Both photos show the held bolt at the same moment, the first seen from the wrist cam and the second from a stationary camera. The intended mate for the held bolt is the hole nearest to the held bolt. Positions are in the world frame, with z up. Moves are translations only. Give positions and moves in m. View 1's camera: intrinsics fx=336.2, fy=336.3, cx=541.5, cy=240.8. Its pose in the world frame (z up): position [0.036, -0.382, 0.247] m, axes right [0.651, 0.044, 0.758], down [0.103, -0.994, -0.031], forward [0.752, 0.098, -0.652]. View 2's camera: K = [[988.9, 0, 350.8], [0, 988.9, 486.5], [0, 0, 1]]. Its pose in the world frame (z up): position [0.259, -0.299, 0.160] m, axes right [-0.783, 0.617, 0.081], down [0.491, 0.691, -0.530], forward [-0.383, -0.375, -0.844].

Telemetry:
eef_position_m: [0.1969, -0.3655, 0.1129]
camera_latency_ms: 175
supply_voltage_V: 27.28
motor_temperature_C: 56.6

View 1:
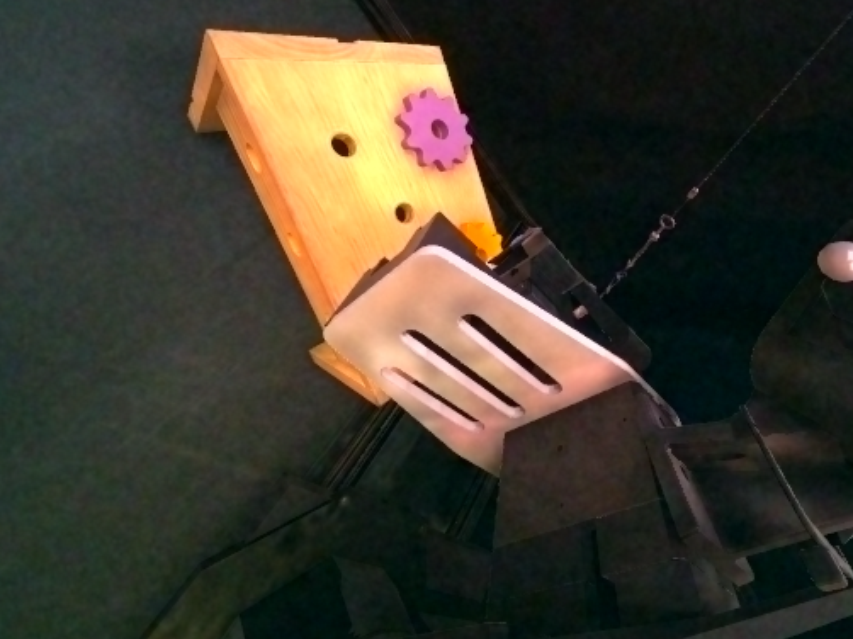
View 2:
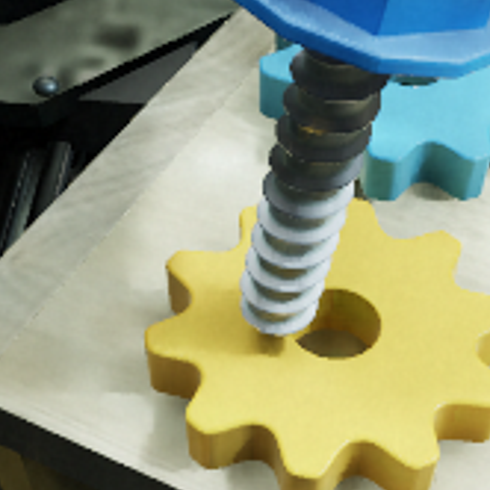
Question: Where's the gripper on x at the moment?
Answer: 0.1969
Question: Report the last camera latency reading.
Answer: 175 ms
